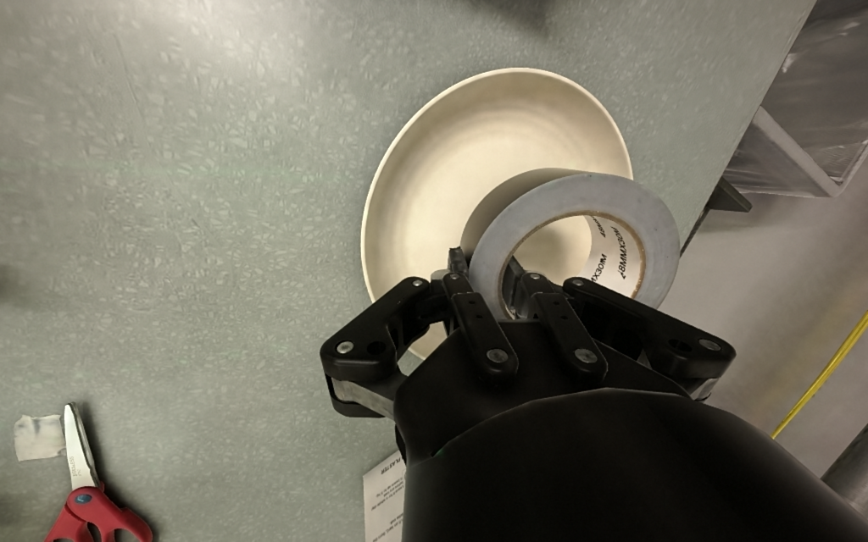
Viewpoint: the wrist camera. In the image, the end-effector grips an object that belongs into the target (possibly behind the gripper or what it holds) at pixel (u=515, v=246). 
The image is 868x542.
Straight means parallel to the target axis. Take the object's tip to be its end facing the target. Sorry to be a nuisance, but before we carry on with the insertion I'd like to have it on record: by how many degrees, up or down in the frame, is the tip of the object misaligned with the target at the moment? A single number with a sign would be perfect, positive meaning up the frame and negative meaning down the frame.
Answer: +11°
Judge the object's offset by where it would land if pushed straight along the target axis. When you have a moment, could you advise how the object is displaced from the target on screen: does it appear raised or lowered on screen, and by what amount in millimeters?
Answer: Raised, 2.7 mm
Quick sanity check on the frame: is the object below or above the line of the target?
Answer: Above
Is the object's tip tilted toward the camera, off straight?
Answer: No.
